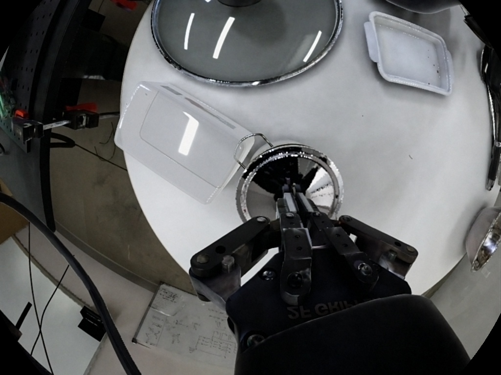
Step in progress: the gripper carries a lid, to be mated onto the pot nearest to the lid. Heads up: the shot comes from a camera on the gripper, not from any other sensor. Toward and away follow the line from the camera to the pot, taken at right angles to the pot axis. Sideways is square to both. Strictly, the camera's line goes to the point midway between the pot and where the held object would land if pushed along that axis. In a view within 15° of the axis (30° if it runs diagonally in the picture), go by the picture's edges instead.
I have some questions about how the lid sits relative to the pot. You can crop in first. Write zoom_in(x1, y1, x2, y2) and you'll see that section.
zoom_in(190, 90, 360, 260)
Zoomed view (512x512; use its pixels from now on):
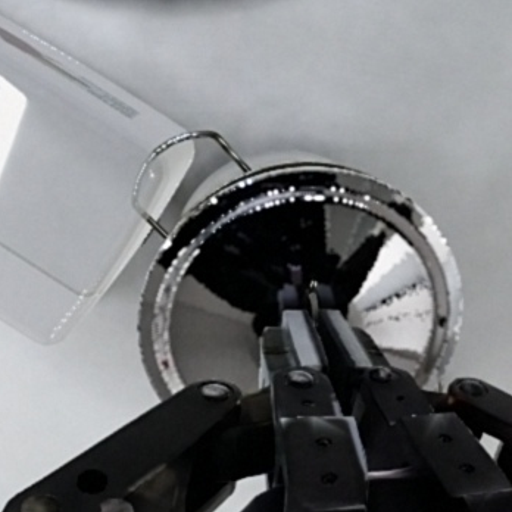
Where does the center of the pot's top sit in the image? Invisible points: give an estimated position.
(302, 321)
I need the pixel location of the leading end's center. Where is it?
(304, 330)
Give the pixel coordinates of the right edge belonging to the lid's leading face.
(458, 278)
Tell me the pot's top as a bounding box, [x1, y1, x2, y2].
[144, 162, 451, 450]
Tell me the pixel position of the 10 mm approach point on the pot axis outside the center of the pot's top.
(307, 334)
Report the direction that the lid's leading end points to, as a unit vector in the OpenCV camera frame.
[0.04, -0.42, 0.91]
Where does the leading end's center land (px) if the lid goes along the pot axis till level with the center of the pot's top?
(302, 323)
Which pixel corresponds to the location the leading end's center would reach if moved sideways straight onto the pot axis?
(305, 328)
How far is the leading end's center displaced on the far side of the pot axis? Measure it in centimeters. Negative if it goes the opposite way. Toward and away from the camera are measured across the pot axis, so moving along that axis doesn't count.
0.06
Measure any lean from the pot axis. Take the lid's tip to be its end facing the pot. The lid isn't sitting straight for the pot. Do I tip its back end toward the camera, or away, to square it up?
Toward
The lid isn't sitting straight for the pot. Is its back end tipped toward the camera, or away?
Away
